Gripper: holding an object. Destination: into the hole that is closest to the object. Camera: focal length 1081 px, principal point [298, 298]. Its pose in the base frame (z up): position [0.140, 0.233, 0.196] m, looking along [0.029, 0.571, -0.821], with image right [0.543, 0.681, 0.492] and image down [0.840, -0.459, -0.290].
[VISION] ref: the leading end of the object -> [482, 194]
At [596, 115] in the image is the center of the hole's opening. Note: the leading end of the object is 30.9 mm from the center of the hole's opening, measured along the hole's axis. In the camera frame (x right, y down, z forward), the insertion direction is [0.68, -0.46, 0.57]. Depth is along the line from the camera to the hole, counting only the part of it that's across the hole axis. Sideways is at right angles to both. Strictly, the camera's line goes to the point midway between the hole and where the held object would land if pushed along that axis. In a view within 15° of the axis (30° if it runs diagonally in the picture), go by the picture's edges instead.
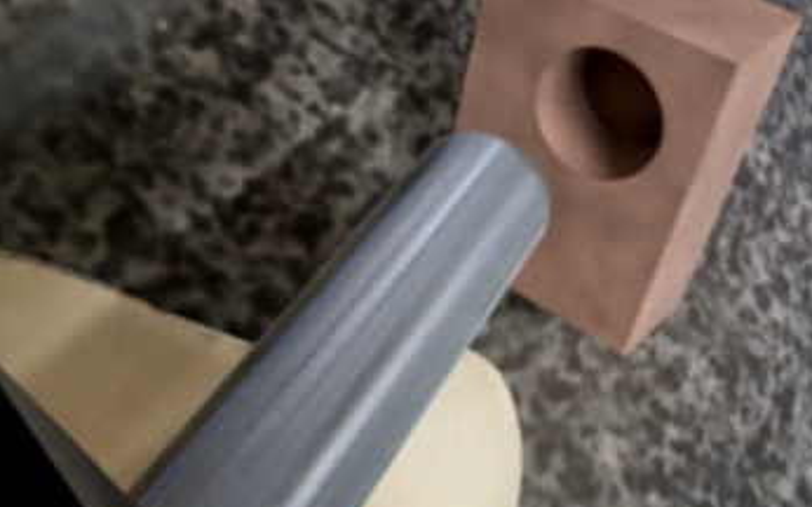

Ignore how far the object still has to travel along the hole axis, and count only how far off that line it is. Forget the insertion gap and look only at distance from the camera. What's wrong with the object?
Too far from the camera.

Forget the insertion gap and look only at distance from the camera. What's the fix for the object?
Move it toward the camera.

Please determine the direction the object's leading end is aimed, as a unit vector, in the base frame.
[-0.19, 0.97, -0.13]

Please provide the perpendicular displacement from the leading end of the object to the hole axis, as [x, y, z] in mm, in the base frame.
[-0.1, 0.0, 3.7]

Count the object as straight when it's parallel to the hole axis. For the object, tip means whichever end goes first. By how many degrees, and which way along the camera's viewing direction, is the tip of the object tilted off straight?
7° away from the camera

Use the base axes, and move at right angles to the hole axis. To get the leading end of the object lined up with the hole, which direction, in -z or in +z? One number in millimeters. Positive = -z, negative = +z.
-3.7

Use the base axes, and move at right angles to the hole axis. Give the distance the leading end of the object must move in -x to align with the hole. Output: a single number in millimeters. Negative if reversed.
0.1

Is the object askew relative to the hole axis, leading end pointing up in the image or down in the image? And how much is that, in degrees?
11 deg up

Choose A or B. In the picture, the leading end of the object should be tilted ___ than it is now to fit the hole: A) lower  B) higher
A
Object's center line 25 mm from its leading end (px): [417, 278]
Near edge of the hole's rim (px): [648, 79]
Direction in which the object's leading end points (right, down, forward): [0.50, -0.57, 0.66]
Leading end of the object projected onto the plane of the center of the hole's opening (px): [582, 124]
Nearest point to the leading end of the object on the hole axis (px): [496, 184]
